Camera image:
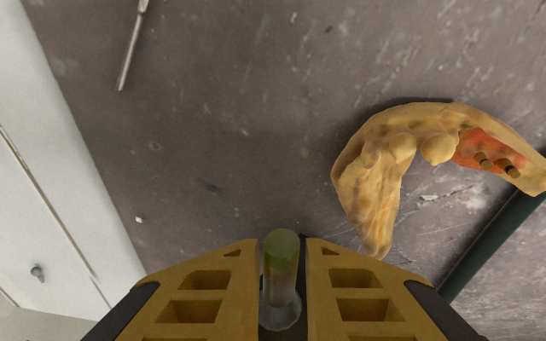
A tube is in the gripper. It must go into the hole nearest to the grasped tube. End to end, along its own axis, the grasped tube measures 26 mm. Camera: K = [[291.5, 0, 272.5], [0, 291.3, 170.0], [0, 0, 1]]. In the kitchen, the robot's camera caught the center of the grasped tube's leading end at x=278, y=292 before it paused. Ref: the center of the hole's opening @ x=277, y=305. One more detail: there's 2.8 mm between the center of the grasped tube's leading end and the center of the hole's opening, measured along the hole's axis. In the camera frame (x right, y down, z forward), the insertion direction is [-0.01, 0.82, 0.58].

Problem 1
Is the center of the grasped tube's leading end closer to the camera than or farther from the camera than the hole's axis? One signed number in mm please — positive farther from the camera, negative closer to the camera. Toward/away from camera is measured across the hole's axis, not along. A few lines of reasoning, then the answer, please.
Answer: Leading end at x=278, y=292, hole at x=277, y=305
Gap along the axis ≈ 2.8 mm
Pushed straight in, it lands at x=278, y=296
Its miss has a component of 8.7 px farther from the camera
Scale that way ≈ 2.62 px/mm
Offset = 8.7 / 2.62 = 3.3 mm
So: 3.3
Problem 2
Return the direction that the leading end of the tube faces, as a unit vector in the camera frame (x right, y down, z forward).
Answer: [-0.02, 0.82, 0.58]
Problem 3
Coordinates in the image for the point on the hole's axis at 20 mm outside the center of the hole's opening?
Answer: x=278, y=270
